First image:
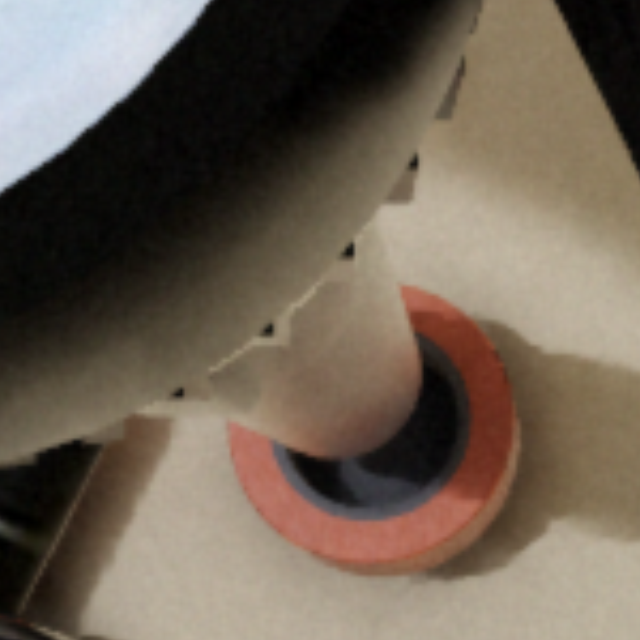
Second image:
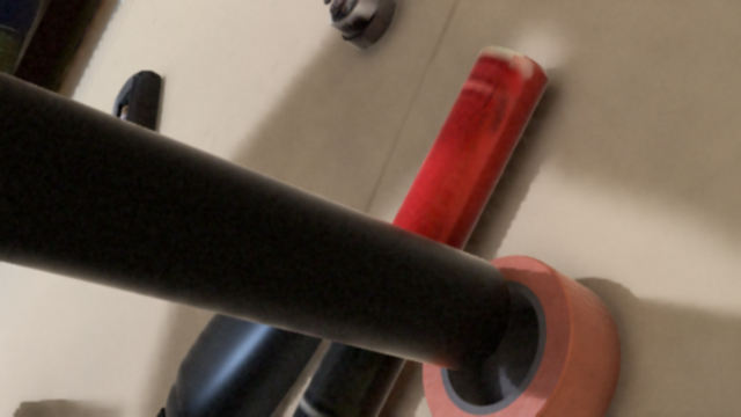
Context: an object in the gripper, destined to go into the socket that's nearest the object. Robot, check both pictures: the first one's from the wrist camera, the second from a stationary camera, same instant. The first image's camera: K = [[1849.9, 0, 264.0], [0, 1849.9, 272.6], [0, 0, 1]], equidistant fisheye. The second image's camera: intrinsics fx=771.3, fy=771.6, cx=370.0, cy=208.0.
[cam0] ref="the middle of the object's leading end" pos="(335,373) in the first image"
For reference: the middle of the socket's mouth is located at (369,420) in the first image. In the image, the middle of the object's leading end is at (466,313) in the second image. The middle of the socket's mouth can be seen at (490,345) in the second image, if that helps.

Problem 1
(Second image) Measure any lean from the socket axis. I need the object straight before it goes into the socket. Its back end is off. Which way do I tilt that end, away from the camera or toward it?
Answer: Away from the camera.
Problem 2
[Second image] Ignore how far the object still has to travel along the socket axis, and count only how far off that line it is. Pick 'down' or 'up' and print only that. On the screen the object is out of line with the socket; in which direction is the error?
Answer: up
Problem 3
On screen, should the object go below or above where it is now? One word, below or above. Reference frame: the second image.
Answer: below
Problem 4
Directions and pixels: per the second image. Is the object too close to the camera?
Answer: No.
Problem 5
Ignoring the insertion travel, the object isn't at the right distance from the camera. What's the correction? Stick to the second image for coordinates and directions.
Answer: Bring it closer to the camera.
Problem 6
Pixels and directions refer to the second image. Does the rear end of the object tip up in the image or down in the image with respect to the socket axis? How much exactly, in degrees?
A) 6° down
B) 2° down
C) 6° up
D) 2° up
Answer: A
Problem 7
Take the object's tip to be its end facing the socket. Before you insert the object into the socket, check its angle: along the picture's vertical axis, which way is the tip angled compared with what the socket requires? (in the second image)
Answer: Up
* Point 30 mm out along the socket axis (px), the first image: (344,378)
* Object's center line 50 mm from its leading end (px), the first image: (307,341)
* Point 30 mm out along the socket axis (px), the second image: (397,301)
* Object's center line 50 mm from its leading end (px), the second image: (304,263)
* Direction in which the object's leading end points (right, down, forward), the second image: [0.73, 0.29, 0.62]
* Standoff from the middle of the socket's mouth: 4.7 mm
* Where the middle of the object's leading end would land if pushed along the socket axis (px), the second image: (479,320)
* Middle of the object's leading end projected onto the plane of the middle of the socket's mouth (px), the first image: (339,379)
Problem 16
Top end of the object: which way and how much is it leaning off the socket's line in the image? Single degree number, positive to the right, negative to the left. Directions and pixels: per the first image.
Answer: 4°
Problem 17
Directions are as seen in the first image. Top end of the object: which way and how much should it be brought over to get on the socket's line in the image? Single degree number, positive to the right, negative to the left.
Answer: -4°
